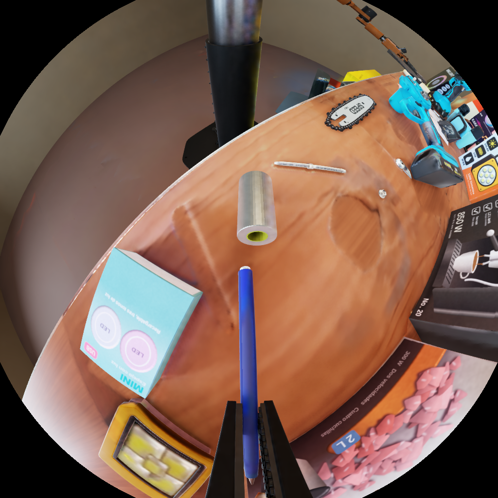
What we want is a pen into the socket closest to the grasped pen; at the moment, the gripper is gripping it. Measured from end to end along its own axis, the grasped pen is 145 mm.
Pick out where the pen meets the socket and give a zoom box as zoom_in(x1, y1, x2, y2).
zoom_in(190, 200, 300, 310)
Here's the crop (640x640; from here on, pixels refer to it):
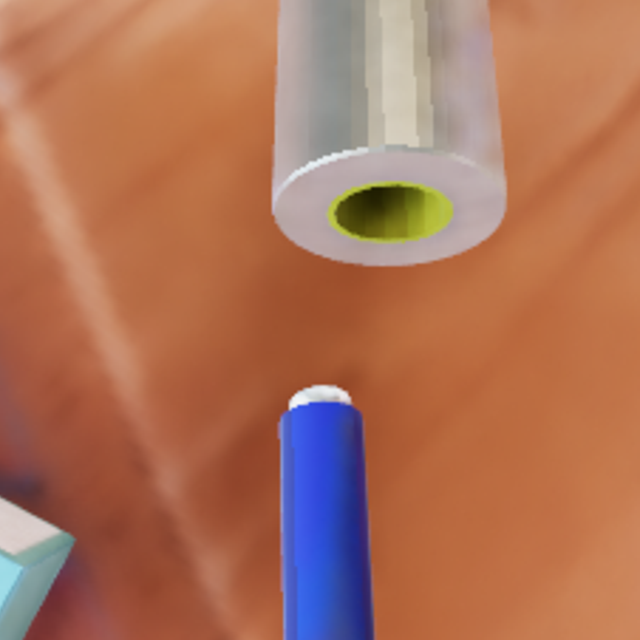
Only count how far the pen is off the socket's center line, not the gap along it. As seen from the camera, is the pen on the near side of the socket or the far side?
far
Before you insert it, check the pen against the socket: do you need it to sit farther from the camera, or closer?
Closer
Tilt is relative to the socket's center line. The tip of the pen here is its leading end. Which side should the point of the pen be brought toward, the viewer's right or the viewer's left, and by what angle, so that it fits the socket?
The viewer's right, 2°
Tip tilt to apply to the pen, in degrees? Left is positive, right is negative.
-2°
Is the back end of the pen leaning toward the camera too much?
Yes
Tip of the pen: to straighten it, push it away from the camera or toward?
Toward
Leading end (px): (321, 399)
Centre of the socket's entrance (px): (390, 213)
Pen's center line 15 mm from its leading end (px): (324, 523)
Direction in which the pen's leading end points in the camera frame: [-0.03, -0.84, 0.55]
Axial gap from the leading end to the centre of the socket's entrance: 22.0 mm
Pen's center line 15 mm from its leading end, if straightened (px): (320, 529)
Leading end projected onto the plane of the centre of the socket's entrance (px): (321, 229)
